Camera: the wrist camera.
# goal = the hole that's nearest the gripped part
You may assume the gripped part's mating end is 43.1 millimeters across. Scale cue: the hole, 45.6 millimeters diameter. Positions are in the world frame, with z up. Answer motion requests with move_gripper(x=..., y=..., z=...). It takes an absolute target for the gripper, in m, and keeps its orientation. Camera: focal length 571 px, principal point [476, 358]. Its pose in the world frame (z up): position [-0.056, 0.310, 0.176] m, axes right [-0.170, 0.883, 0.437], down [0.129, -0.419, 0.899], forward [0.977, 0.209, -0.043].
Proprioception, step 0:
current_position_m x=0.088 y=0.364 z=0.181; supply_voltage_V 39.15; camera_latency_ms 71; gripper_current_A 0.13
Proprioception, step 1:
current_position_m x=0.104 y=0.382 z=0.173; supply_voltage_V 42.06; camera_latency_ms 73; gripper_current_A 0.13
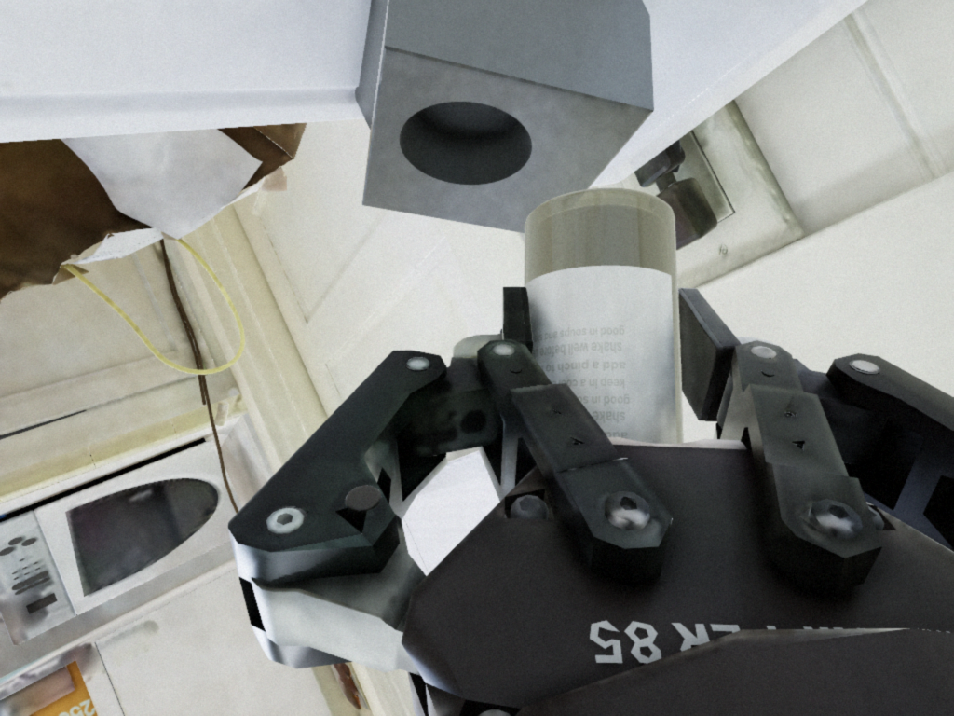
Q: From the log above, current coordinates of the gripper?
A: x=0.104 y=0.382 z=0.173
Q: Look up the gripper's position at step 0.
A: x=0.088 y=0.364 z=0.181
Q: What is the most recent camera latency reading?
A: 73 ms
